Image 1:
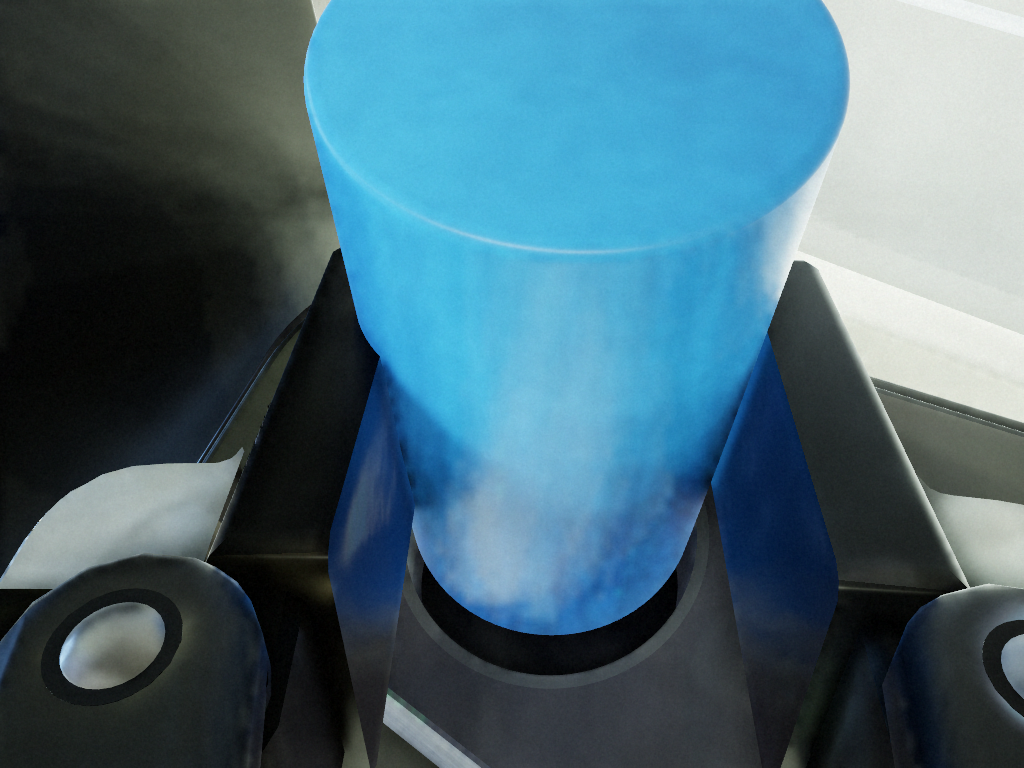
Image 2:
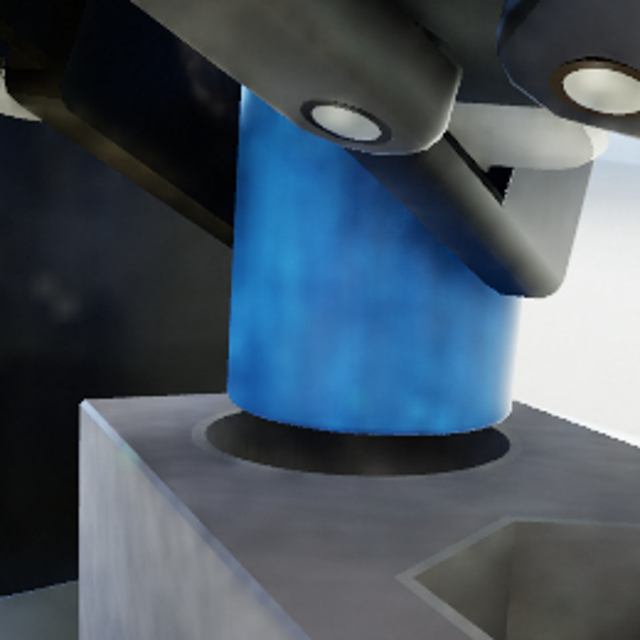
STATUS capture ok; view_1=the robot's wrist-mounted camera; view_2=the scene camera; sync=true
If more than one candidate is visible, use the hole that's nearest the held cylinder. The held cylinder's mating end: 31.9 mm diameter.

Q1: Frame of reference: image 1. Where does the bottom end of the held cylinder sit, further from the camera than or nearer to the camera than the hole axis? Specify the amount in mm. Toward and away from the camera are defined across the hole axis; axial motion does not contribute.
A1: 2.0 mm further
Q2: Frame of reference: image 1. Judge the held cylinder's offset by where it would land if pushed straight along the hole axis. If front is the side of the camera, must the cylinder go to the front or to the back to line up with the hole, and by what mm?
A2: To the front, 2.0 mm.
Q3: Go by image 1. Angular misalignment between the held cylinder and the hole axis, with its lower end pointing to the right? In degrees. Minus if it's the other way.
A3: -1
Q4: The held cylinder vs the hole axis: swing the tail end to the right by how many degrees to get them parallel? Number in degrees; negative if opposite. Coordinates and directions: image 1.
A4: -1
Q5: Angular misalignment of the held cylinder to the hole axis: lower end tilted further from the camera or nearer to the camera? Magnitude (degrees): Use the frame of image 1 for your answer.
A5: 1° nearer
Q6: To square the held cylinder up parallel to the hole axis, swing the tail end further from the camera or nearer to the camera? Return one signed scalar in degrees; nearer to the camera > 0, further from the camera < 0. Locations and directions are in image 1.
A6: 1
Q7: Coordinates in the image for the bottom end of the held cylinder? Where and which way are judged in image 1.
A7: (551, 499)
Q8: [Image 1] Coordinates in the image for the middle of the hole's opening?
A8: (550, 527)
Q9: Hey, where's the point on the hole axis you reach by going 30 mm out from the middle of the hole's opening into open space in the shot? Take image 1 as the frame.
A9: (555, 392)
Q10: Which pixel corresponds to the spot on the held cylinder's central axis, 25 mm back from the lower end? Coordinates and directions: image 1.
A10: (557, 381)
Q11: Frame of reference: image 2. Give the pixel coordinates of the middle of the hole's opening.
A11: (360, 434)
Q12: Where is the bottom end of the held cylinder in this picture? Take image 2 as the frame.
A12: (371, 403)
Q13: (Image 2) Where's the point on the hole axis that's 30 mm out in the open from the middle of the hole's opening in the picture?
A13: (374, 159)
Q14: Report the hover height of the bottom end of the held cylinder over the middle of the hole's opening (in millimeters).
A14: 3.2
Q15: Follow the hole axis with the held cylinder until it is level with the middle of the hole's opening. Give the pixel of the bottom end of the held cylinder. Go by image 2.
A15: (369, 431)
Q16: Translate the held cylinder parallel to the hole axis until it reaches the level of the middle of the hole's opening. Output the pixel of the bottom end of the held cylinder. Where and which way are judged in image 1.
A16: (551, 510)
